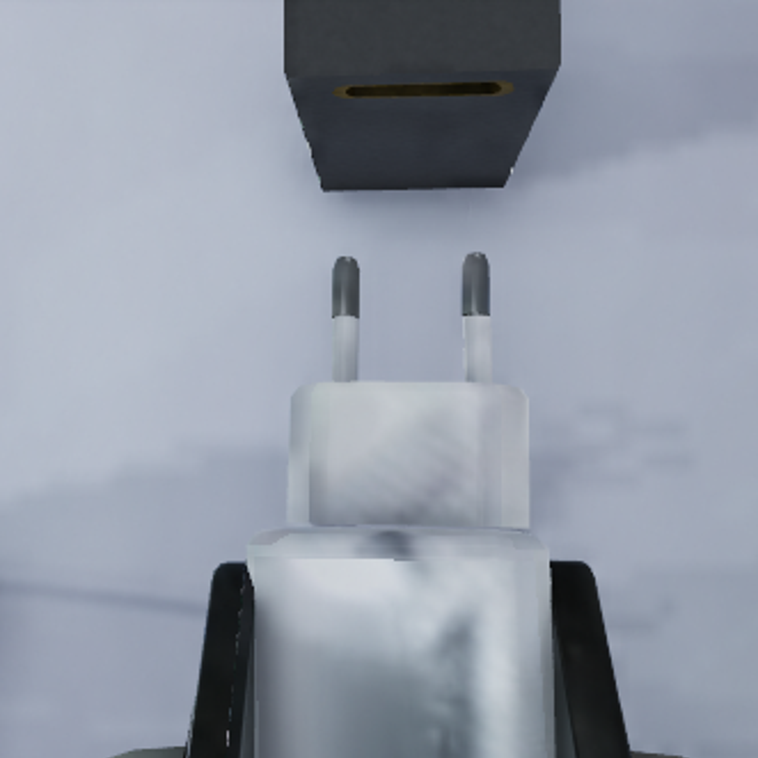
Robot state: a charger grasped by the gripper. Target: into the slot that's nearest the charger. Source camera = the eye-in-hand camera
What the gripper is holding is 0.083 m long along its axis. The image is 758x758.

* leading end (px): (409, 254)
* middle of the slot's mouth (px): (423, 89)
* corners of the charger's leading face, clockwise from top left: (331, 253), (487, 248), (488, 254), (335, 259)
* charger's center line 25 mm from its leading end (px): (409, 429)
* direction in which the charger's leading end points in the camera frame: [0.01, -0.99, 0.11]
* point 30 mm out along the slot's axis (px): (424, 286)
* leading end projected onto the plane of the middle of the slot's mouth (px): (408, 67)
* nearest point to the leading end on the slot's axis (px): (424, 264)
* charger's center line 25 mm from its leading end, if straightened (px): (410, 430)

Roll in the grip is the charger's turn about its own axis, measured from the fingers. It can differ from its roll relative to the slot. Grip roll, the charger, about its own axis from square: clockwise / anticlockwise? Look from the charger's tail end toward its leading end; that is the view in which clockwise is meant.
anticlockwise

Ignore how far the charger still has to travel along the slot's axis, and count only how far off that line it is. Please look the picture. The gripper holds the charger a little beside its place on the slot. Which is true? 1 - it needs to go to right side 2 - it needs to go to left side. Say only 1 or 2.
1

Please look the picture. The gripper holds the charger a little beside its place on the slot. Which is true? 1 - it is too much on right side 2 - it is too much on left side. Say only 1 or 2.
2

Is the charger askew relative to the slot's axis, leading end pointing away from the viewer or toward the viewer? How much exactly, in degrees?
away, 6°

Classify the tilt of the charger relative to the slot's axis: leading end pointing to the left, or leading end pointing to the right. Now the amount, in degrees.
right, 1°

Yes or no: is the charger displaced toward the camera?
Yes

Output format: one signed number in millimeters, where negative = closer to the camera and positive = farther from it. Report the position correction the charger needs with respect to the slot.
10.0
